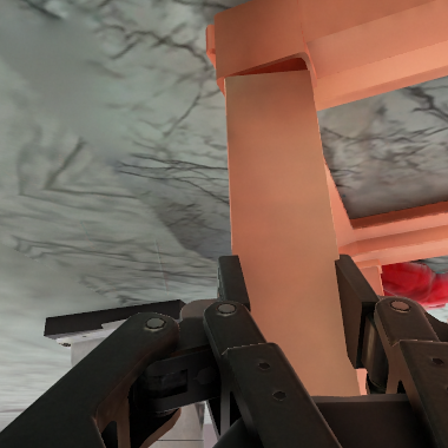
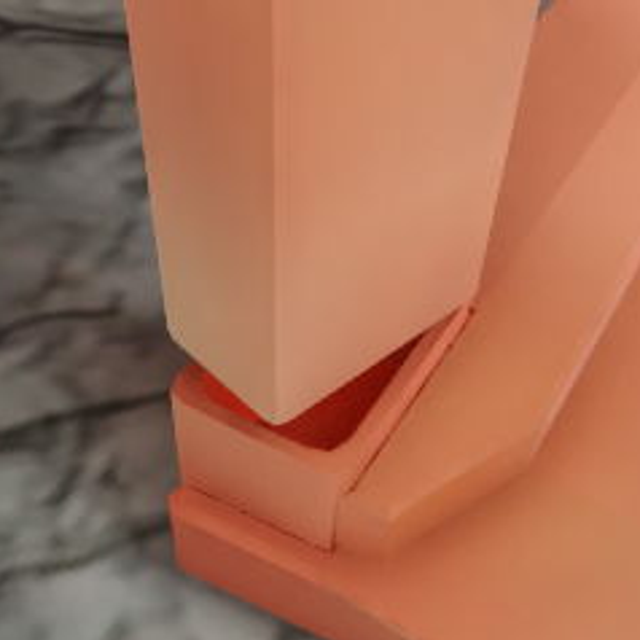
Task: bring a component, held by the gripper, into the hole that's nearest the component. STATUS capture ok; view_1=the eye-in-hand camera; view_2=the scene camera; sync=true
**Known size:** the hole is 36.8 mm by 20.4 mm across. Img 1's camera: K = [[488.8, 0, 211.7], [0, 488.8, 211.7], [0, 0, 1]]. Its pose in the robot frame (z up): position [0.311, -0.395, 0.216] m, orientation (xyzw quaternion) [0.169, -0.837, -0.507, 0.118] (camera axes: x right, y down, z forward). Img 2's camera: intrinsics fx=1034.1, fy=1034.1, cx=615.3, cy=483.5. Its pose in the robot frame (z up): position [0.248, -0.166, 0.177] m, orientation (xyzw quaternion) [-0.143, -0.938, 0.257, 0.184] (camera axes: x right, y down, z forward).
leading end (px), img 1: (267, 89)
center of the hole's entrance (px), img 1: (267, 83)
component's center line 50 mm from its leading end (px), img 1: (276, 188)
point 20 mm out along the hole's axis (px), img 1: (271, 120)
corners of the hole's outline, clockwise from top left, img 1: (219, 81), (303, 54), (314, 85), (236, 108)
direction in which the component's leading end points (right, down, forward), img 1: [-0.02, -0.88, 0.47]
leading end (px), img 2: (331, 309)
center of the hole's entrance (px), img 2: (335, 330)
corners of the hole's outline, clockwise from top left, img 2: (336, 218), (464, 280), (334, 463), (183, 390)
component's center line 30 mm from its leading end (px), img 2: (342, 117)
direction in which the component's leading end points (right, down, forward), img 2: [-0.26, 0.54, 0.80]
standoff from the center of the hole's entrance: 4 mm
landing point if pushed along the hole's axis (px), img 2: (330, 329)
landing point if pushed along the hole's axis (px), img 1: (266, 82)
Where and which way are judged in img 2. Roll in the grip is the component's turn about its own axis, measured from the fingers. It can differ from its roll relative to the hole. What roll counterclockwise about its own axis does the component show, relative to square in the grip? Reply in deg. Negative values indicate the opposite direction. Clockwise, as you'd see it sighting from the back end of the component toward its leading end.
7
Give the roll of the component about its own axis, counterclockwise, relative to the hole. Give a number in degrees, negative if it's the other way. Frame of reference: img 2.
-18
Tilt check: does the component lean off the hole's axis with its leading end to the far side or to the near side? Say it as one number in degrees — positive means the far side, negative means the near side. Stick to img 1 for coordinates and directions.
1
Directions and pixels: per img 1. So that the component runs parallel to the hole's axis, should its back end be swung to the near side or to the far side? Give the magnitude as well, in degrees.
far side, 1 degree
